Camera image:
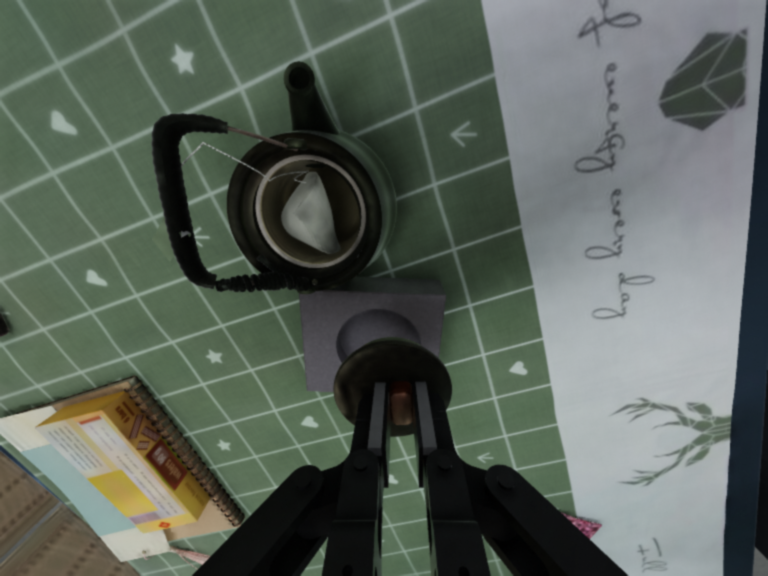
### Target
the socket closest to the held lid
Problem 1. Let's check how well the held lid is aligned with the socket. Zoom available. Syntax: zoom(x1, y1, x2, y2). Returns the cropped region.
zoom(290, 180, 550, 440)
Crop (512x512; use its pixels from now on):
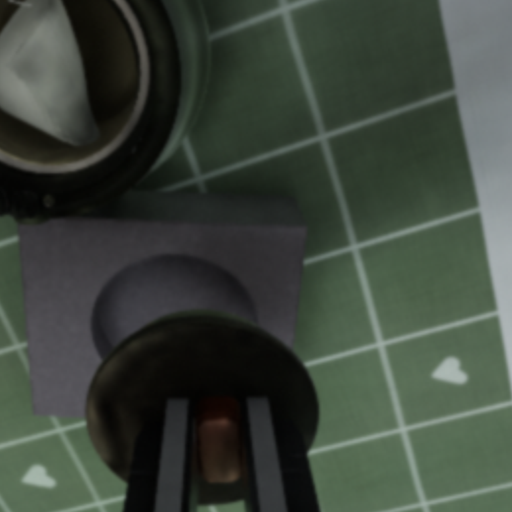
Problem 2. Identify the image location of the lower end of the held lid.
(201, 384)
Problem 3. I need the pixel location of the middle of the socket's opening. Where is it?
(174, 329)
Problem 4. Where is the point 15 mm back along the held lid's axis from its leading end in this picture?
(201, 424)
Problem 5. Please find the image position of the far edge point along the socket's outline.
(171, 398)
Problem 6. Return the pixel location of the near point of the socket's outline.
(177, 254)
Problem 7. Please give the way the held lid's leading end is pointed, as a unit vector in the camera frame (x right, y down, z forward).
[0.02, -0.38, 0.92]
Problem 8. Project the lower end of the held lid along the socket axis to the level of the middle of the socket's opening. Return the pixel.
(201, 299)
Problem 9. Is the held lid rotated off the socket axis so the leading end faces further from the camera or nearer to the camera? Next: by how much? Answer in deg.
1.3° nearer
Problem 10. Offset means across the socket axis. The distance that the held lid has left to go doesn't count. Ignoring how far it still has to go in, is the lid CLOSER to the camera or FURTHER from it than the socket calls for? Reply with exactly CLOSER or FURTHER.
CLOSER
